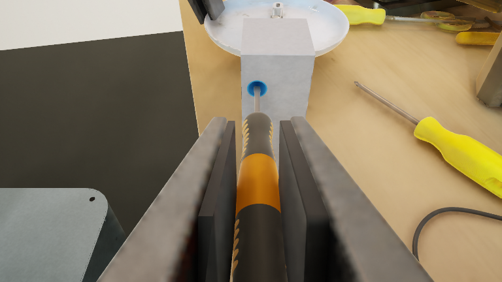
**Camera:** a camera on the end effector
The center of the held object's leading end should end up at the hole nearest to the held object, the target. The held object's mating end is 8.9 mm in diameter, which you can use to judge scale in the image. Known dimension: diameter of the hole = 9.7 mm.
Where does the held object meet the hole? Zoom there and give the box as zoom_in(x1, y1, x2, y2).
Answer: zoom_in(210, 40, 310, 140)
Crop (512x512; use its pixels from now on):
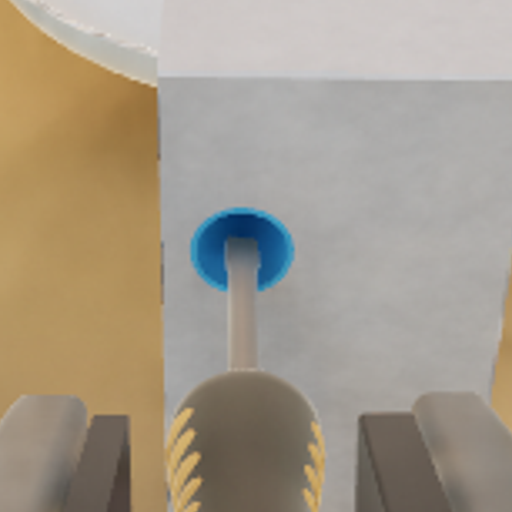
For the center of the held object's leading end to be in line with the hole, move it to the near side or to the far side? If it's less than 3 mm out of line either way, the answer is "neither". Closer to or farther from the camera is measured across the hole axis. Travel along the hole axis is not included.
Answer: neither
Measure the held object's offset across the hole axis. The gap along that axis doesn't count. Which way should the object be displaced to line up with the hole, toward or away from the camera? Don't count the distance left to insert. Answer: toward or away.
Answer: away
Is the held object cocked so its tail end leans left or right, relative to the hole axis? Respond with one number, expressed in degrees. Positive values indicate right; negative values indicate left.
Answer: 0.7
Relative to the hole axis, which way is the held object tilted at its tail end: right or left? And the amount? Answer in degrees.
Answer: 0.7° right
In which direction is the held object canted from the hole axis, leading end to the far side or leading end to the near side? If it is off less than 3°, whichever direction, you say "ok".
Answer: far side
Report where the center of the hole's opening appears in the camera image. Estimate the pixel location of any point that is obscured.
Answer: [241, 251]
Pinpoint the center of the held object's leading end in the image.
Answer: [242, 240]
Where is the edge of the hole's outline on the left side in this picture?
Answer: [196, 251]
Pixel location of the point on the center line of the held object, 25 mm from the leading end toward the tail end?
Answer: [244, 346]
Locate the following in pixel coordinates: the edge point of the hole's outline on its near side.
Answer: [242, 212]
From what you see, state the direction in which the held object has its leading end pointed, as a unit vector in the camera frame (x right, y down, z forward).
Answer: [0.01, -0.53, 0.85]
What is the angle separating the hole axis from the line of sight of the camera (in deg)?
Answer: 34.5
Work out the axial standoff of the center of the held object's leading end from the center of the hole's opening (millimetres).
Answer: 1
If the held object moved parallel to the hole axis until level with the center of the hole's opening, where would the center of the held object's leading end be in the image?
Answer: [242, 236]
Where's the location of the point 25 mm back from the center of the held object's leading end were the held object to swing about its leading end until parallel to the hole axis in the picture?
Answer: [240, 392]
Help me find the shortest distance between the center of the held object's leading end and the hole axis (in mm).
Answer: 2
